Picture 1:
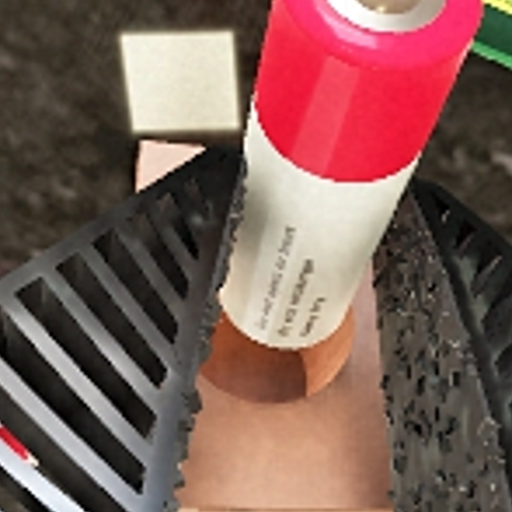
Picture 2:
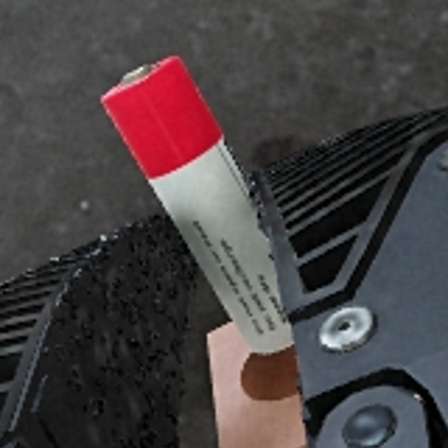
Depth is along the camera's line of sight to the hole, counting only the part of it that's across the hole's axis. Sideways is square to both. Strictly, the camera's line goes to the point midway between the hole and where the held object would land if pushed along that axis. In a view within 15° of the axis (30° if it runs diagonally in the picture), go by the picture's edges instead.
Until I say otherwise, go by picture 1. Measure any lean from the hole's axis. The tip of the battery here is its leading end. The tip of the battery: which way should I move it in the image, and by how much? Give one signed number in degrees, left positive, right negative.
3.5°
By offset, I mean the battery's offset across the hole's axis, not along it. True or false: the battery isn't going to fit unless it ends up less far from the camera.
True
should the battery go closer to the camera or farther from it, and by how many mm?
closer to the camera, 2.3 mm
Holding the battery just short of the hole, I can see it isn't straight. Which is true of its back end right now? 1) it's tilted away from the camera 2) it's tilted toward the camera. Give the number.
1
